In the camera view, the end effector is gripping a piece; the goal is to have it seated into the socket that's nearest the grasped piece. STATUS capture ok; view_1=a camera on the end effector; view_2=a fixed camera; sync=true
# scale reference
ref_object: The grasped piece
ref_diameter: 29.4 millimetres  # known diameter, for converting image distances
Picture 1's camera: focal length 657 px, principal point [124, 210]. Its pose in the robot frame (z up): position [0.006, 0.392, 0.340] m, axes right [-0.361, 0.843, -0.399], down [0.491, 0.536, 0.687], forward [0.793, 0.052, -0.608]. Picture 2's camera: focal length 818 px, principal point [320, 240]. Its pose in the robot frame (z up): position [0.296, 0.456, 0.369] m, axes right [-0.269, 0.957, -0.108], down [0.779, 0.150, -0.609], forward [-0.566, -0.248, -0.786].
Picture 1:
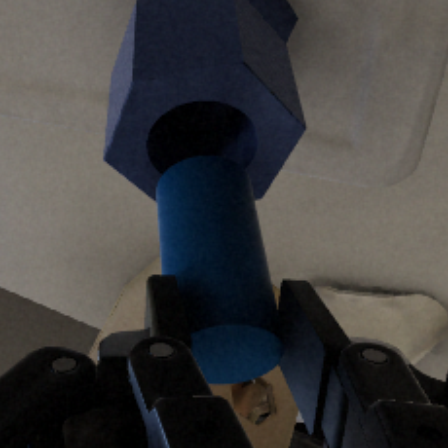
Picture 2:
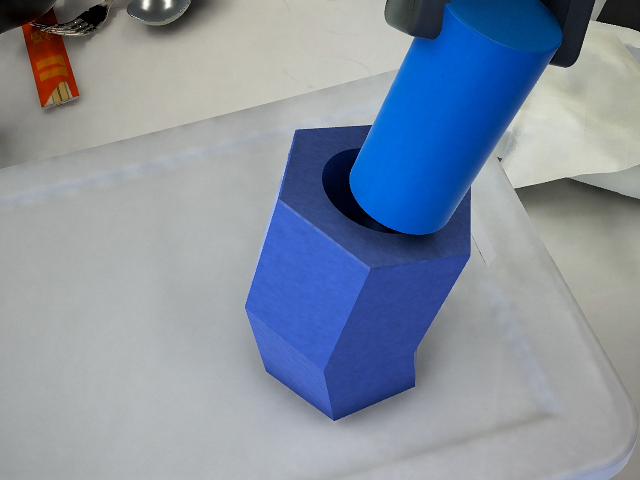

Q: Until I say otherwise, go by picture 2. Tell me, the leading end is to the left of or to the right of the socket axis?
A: right

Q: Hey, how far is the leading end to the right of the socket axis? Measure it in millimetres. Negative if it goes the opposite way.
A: 5.6

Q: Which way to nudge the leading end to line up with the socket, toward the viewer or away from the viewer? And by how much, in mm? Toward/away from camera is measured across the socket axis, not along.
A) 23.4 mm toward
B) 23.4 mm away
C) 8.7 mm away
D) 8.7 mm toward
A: C

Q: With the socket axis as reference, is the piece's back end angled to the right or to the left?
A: right

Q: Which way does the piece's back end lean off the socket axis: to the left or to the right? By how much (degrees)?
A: right, 4 degrees
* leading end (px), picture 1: [203, 189]
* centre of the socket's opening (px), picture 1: [202, 145]
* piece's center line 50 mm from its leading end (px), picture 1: [222, 326]
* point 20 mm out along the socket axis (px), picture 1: [205, 190]
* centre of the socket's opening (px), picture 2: [380, 189]
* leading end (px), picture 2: [400, 193]
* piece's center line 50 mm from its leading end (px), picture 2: [483, 43]
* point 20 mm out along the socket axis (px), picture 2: [403, 135]
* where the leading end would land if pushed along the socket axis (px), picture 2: [390, 215]
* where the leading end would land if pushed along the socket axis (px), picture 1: [201, 170]

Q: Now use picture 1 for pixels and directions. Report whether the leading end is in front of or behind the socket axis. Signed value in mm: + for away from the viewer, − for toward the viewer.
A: 10.3

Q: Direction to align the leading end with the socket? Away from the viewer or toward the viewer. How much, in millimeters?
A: toward, 10.3 mm

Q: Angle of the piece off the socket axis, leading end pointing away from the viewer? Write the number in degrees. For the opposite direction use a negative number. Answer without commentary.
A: -2

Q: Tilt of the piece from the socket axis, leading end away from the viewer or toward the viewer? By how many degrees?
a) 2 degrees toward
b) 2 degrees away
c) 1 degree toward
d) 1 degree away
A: a

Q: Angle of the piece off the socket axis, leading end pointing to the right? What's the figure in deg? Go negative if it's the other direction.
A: -3
